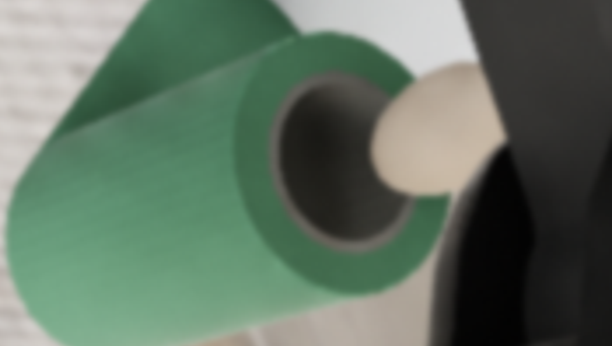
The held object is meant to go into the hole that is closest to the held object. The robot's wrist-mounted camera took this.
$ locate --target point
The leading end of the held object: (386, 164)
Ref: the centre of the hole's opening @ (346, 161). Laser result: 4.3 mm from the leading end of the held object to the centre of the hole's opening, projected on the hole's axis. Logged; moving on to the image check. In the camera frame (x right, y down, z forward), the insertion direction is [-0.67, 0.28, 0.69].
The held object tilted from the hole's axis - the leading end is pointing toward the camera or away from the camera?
Toward
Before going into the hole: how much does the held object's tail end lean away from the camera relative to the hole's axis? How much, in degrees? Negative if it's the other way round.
+12.8
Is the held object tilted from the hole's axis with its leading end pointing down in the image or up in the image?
Down
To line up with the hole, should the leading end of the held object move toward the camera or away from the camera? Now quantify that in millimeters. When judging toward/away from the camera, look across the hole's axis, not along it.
Toward, 2 mm
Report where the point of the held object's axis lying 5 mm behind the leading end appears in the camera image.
(417, 147)
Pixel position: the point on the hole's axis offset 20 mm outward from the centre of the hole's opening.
(454, 122)
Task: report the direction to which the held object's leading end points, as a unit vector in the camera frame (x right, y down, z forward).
[-0.75, 0.43, 0.50]
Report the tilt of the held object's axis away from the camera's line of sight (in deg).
51.5°
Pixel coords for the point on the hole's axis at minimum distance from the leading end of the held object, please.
(368, 153)
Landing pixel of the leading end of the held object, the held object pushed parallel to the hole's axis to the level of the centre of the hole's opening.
(364, 171)
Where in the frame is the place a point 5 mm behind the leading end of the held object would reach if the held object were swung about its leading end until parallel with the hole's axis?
(413, 154)
